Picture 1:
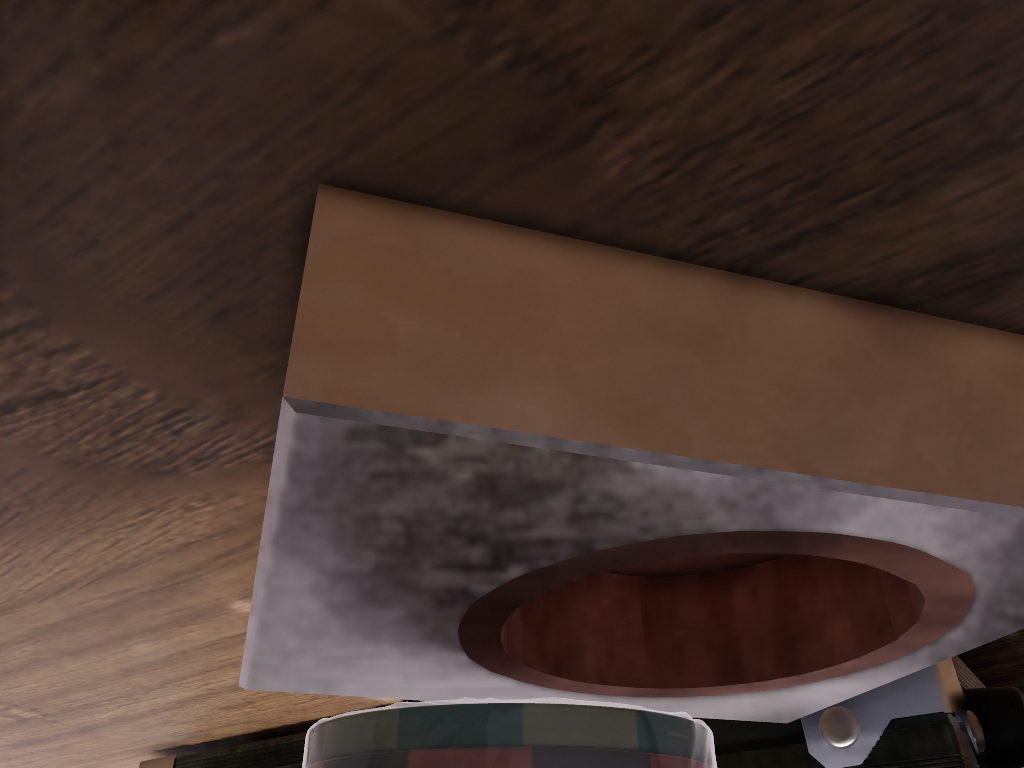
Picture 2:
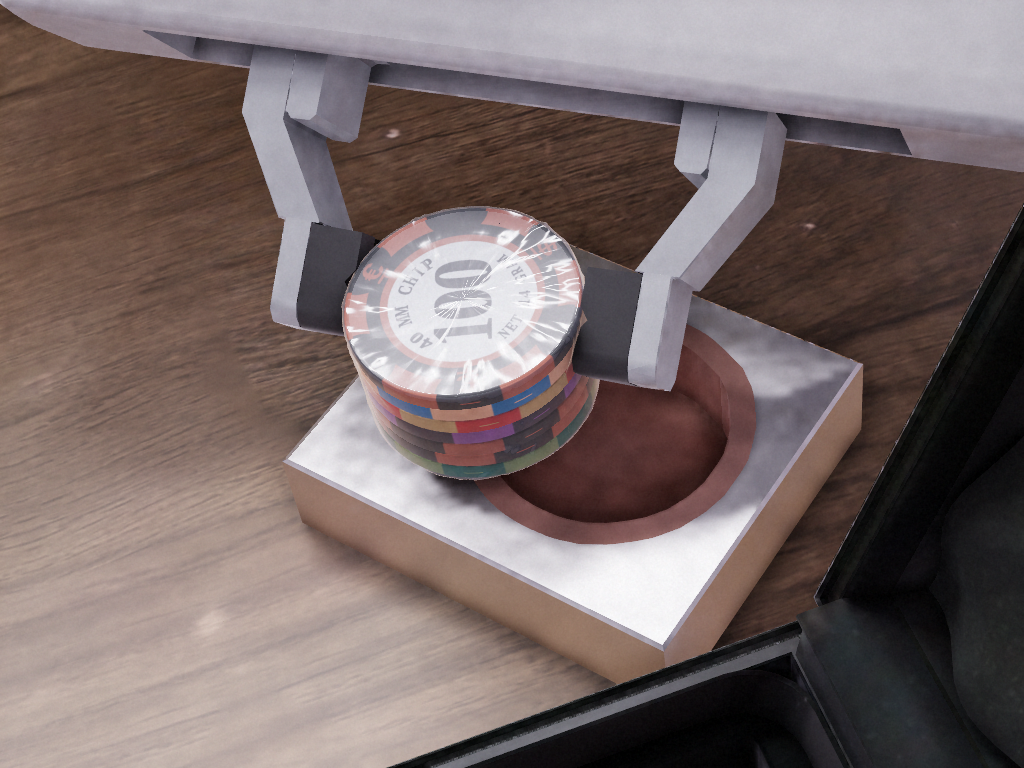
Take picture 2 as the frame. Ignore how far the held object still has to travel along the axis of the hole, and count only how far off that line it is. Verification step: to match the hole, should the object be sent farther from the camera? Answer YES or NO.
NO

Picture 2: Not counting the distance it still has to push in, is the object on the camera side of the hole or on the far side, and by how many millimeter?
On the far side, 5.8 mm.

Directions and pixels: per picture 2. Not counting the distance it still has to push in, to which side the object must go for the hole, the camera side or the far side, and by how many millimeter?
To the camera side, 5.8 mm.

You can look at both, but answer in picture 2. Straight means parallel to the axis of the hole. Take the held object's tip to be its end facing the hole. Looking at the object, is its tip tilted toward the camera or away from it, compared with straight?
away

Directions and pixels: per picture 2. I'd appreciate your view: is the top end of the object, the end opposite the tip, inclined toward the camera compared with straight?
Yes

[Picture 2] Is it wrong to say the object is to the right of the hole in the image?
Yes

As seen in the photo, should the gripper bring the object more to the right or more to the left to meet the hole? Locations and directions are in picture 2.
It should bring it more to the right.

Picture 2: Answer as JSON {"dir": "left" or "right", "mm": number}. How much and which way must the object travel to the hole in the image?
{"dir": "right", "mm": 20.4}

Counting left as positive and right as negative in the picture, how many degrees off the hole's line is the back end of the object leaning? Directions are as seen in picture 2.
2°
